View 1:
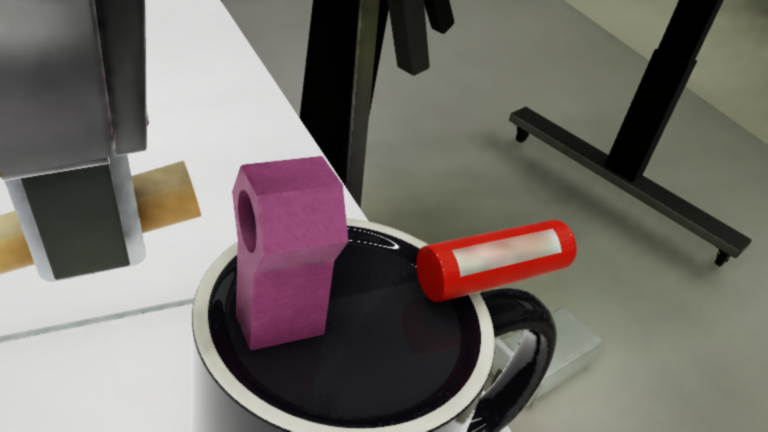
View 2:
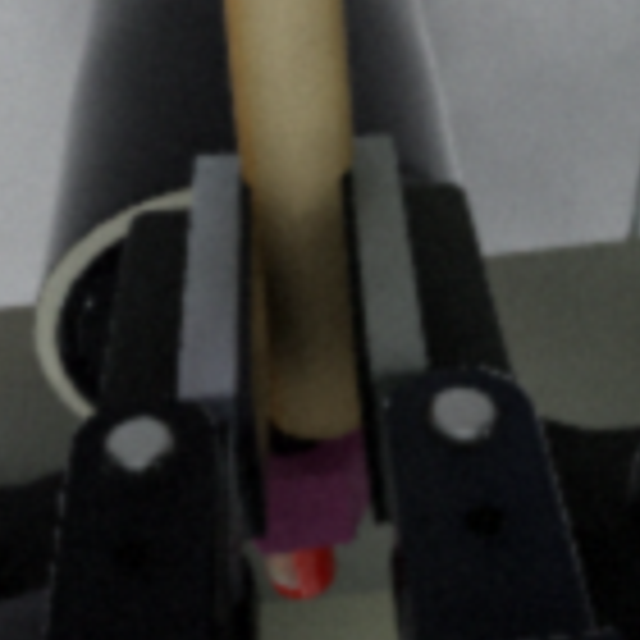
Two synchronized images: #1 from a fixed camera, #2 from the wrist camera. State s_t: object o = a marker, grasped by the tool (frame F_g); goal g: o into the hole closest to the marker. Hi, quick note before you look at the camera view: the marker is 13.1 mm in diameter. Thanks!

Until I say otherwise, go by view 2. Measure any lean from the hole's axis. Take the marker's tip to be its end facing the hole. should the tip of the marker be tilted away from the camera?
yes
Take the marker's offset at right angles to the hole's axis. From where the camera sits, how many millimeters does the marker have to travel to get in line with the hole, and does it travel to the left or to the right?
4.7 mm, to the left
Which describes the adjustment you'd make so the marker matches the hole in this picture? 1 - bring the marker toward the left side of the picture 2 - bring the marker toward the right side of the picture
1
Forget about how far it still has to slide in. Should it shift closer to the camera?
No
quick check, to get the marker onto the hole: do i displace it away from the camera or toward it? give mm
away from the camera, 7.8 mm
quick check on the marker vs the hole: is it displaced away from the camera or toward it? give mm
toward the camera, 7.8 mm
